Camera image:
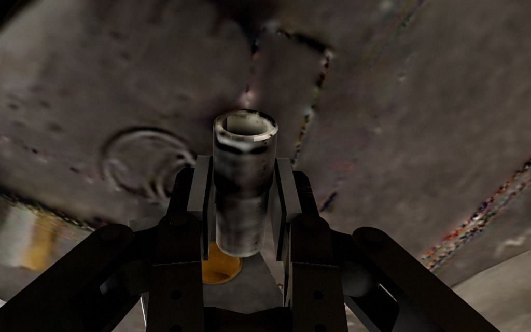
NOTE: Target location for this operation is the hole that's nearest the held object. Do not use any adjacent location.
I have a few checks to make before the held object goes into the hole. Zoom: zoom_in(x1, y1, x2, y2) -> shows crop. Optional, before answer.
zoom_in(100, 72, 360, 332)
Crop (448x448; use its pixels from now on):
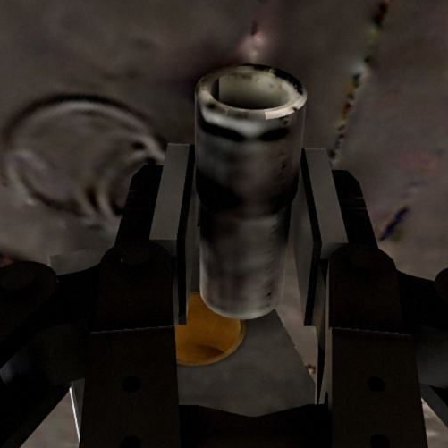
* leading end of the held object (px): (241, 291)
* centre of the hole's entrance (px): (196, 326)
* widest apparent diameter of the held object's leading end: 83 px
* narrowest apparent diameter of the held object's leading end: 60 px
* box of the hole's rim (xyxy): [151, 295, 240, 360]
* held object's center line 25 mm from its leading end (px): (245, 214)
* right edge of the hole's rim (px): (240, 326)
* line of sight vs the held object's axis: 45 degrees
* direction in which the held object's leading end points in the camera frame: [-0.07, 0.82, 0.56]
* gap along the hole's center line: 8 mm
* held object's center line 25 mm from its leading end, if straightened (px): (245, 212)
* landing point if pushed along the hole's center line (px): (240, 313)

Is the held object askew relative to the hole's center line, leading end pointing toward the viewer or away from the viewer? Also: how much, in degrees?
1 degree away

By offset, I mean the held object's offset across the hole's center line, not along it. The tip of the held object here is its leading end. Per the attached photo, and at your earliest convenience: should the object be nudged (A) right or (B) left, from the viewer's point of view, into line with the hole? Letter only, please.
B

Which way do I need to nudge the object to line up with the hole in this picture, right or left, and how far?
Left, 11 mm

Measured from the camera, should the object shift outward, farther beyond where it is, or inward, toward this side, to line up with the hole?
Inward

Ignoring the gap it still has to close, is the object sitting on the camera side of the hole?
No
